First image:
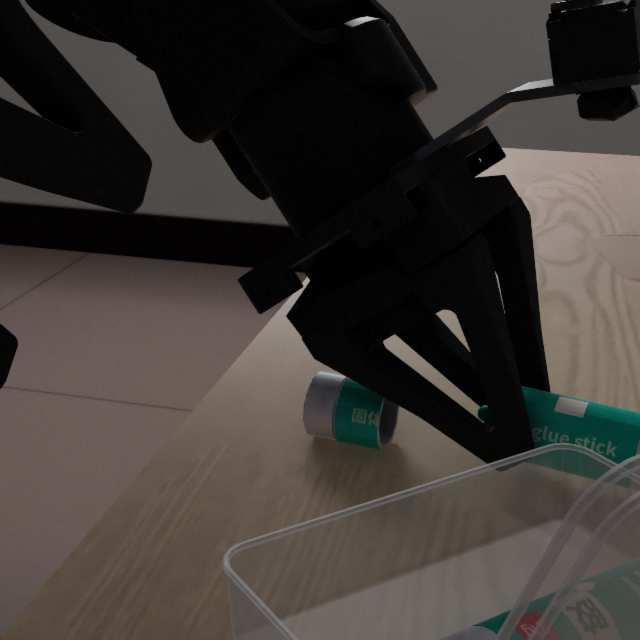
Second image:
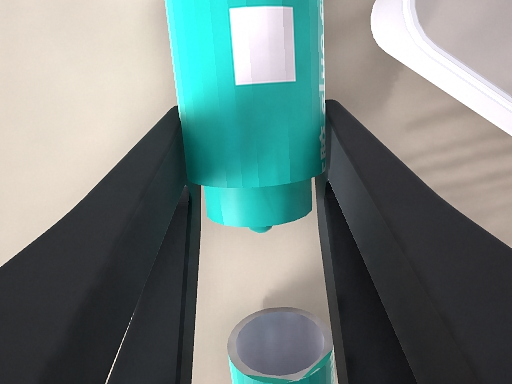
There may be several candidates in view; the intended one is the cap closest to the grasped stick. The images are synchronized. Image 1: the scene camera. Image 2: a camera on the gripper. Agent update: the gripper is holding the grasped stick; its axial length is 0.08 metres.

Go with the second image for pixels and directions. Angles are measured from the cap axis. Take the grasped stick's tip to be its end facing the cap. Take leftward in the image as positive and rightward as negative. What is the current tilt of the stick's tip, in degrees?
2°
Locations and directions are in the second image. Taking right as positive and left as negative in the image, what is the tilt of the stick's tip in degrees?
-2°
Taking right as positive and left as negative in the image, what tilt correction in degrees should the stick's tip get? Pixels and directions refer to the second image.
2°
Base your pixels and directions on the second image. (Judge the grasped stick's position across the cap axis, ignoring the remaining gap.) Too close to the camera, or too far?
Too close.
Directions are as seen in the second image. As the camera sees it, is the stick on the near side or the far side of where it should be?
the near side
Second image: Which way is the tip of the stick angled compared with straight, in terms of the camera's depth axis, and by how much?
Toward the camera, 3°
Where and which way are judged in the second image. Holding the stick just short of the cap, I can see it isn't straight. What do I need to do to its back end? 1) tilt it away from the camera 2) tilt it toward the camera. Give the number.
2
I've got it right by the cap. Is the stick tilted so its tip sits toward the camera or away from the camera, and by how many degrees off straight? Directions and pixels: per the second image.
Tip toward the camera, 3°
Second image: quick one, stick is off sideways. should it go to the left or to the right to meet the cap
to the right
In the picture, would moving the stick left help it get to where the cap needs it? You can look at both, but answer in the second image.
No
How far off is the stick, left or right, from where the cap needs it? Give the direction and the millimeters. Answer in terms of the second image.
1.7 mm left
